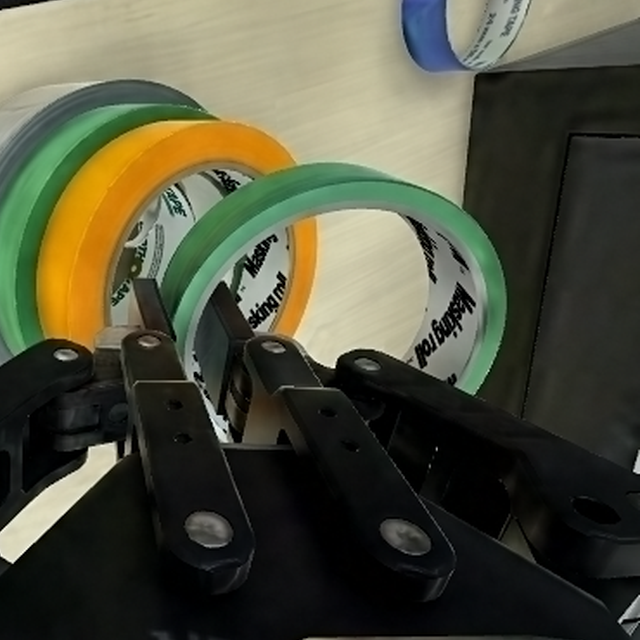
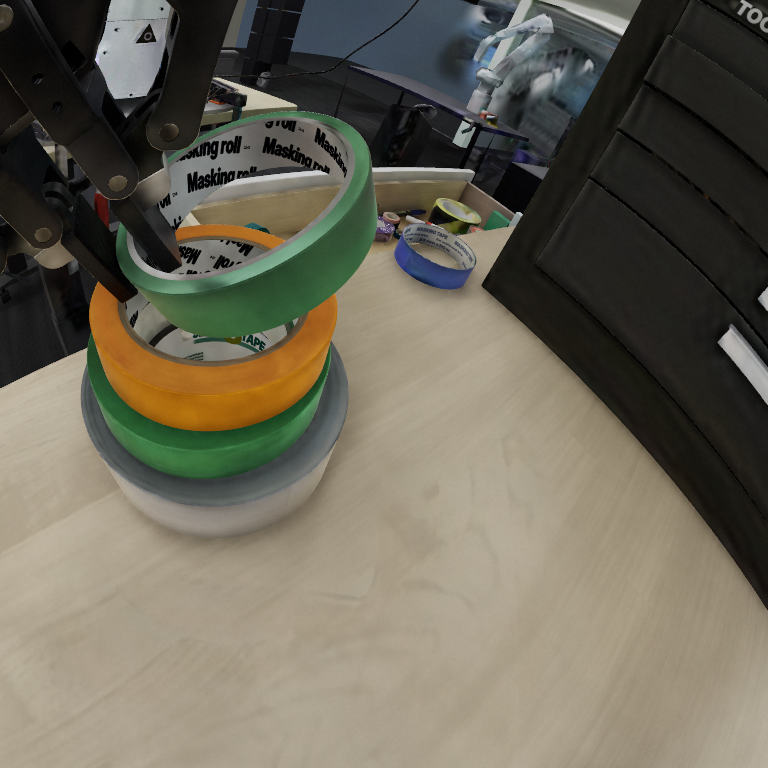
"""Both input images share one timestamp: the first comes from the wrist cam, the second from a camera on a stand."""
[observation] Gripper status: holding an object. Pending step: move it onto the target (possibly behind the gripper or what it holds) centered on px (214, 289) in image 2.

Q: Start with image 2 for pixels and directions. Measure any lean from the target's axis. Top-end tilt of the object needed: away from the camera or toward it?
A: The top end needs tilting 13.1° away from the camera.
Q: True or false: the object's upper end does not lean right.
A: true
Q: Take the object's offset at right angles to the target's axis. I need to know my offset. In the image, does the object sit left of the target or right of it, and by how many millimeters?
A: Right of it, 14.4 mm
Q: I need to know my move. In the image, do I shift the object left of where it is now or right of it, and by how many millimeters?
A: Left of it, 14.4 mm
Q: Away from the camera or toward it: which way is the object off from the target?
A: away
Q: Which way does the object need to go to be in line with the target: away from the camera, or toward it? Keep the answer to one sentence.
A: It needs to go toward the camera.
